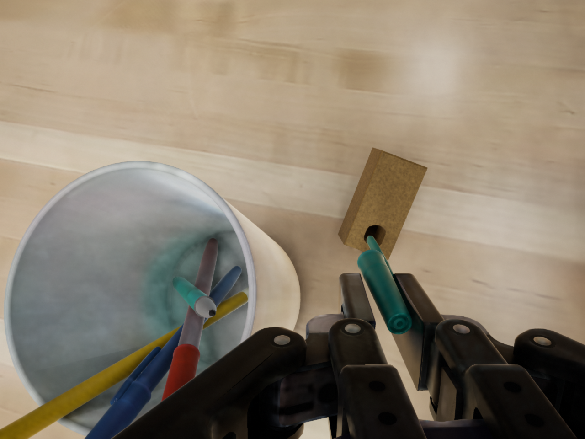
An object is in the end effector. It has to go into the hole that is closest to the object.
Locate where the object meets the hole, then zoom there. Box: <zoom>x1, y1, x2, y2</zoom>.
<zoom>310, 190, 410, 290</zoom>
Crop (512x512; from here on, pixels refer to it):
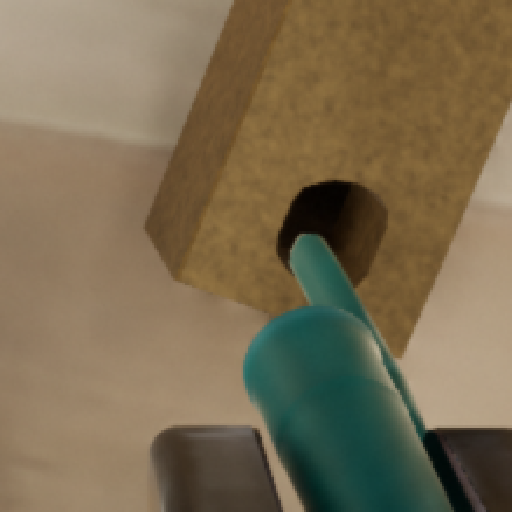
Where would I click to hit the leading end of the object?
(304, 247)
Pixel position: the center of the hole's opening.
(331, 234)
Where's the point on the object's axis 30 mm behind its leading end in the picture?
(395, 433)
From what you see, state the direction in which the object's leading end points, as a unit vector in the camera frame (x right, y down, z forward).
[-0.06, -0.40, 0.92]
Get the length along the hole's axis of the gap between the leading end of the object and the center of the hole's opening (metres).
0.0128 m
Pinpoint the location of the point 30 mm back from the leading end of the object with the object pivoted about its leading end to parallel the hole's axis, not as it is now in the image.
(395, 358)
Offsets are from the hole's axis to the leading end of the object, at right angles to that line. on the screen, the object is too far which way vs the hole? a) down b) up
b
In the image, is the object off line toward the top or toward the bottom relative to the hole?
Toward the top
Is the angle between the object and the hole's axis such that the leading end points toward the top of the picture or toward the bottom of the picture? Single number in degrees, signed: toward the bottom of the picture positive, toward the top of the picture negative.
-11
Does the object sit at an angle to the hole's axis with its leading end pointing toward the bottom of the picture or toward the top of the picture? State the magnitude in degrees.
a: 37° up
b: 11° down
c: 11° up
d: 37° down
c
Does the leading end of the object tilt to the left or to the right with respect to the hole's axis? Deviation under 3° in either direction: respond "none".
none
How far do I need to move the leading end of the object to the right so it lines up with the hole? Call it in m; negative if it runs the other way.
0.0051
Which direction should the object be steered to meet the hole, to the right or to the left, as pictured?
It should be steered to the right.
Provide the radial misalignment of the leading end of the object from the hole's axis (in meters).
0.0056 m
